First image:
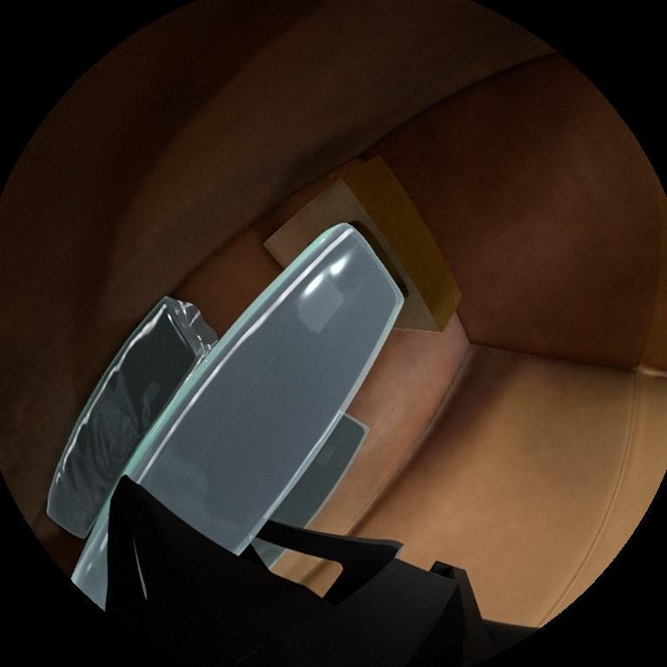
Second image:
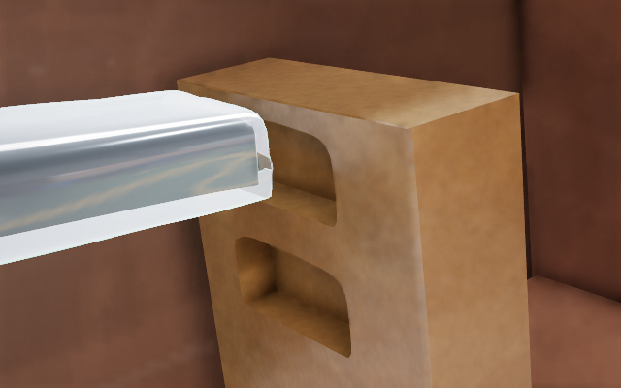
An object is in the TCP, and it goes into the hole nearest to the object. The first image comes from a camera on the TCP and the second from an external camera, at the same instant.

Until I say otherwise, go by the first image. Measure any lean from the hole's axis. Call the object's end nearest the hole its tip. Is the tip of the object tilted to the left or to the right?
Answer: The tip is tilted to the left.
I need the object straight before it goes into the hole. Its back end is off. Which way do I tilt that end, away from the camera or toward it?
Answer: Away from the camera.
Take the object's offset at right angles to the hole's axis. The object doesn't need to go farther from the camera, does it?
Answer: Yes, it does.
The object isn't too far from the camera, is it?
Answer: No, it isn't.
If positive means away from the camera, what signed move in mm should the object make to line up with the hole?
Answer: +11.0 mm
